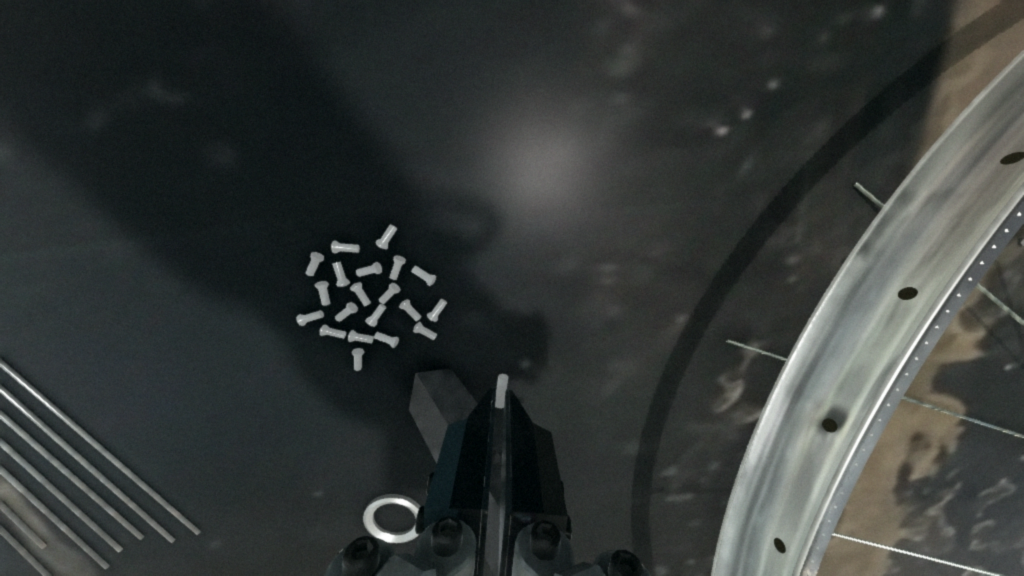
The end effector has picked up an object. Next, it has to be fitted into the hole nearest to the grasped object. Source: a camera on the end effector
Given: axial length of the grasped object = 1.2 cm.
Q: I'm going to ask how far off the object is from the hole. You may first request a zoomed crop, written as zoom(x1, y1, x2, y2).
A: zoom(380, 340, 530, 490)
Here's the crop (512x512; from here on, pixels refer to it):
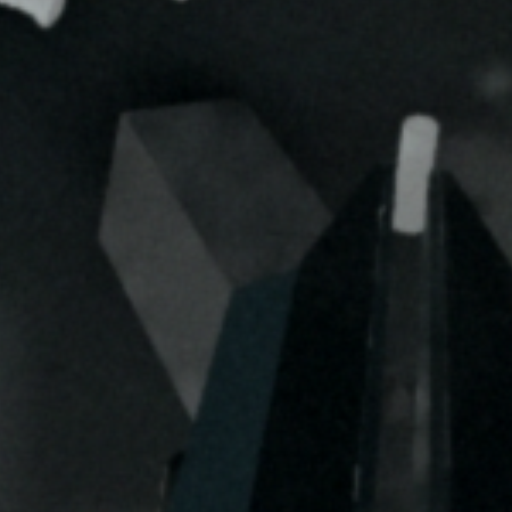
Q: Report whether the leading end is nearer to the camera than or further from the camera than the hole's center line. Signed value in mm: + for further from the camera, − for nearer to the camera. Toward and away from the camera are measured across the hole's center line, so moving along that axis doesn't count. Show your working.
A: Leading end at (407, 221), hole at (378, 397)
Gap along the axis ≈ 25.6 mm
Pushed straight in, it lands at (357, 406)
Its miss has a component of 14.8 px nearer to the camera
Scale that way ≈ 6.56 px/mm
Offset = 14.8 / 6.56 = 2.3 mm
Answer: -2.3
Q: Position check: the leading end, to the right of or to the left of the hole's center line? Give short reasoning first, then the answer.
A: Leading end at (407, 221), hole at (378, 397)
Gap along the axis ≈ 25.6 mm
Pushed straight in, it lands at (357, 406)
Its miss has a component of 17.7 px to the left
Scale that way ≈ 8.59 px/mm
Offset = 17.7 / 8.59 = 2.1 mm
Answer: Left
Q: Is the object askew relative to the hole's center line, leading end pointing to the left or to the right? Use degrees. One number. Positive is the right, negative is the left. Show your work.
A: Leading end at (407, 221)
10 mm back along its center line: (418, 144)
If it were straight, that would be at (428, 143)
The difference has a component of 9.4 px to the left
At about 9.36 px/mm, that's 9.4 / 9.36 = 1.0 mm
Its back end leans asin(1.0 / 10) = 6° that way, so its leading end points to the right
Answer: 6
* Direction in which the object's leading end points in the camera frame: [-0.13, 0.94, 0.32]
